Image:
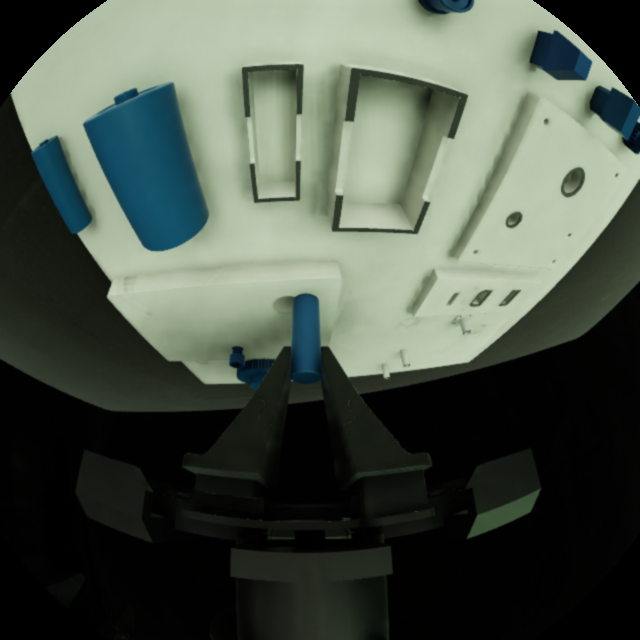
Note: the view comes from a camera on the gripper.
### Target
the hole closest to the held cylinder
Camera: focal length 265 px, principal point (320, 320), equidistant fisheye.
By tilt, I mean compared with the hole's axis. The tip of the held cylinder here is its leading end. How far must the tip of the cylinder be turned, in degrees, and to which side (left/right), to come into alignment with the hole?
3.8 degrees, left

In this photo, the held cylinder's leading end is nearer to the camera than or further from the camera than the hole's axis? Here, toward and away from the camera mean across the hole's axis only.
Nearer

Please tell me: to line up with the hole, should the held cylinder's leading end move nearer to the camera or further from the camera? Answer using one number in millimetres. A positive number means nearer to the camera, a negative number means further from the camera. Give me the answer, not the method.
-3.9

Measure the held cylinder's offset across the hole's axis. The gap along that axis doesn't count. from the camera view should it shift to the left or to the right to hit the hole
to the left

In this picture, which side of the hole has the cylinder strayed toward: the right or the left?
It has strayed toward the right.

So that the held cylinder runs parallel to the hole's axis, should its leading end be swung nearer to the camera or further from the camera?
Nearer

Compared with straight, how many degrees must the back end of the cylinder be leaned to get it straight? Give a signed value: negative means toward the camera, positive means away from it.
+5.0°
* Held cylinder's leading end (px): (305, 301)
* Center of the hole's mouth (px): (287, 304)
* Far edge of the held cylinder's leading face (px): (305, 309)
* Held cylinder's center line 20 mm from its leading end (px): (305, 329)
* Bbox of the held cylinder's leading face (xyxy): [292, 292, 319, 309]
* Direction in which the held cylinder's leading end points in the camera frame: [-0.03, -0.81, 0.59]
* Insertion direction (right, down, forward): [-0.10, -0.86, 0.51]
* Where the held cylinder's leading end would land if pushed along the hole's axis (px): (305, 299)
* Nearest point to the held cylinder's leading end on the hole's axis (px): (287, 306)
